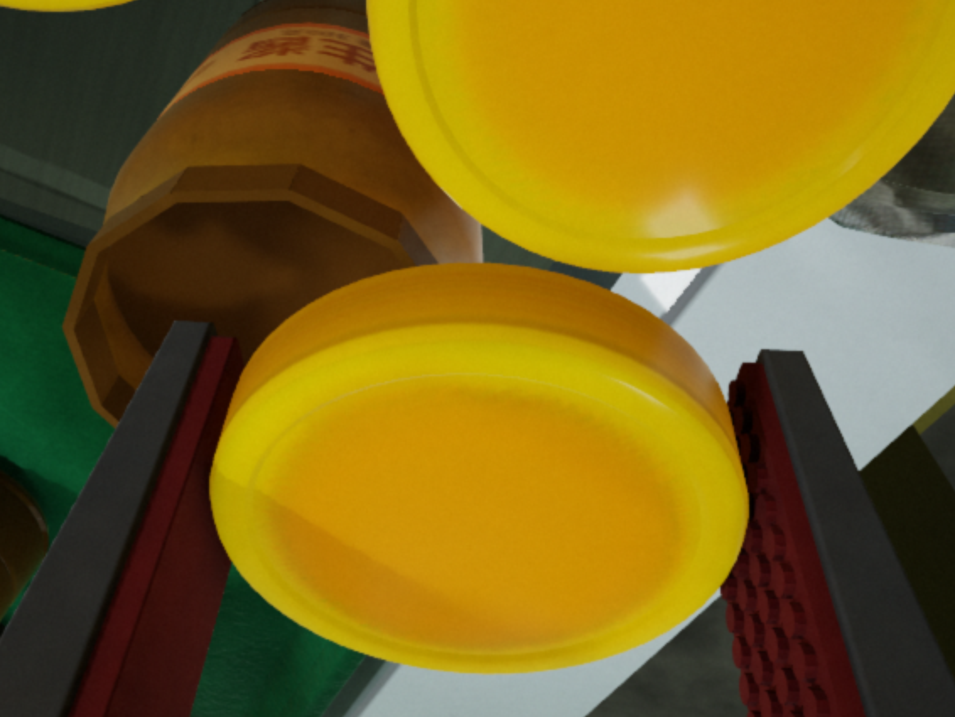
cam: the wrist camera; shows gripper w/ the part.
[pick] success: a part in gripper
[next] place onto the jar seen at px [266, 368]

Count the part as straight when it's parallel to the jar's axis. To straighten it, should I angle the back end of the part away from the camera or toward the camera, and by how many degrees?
Toward the camera, 4 degrees
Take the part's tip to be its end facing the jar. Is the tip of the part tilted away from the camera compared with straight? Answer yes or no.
no
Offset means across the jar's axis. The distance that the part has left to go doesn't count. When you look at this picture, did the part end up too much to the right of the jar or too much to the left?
right
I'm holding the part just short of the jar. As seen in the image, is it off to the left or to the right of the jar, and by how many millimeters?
To the right, 27.7 mm
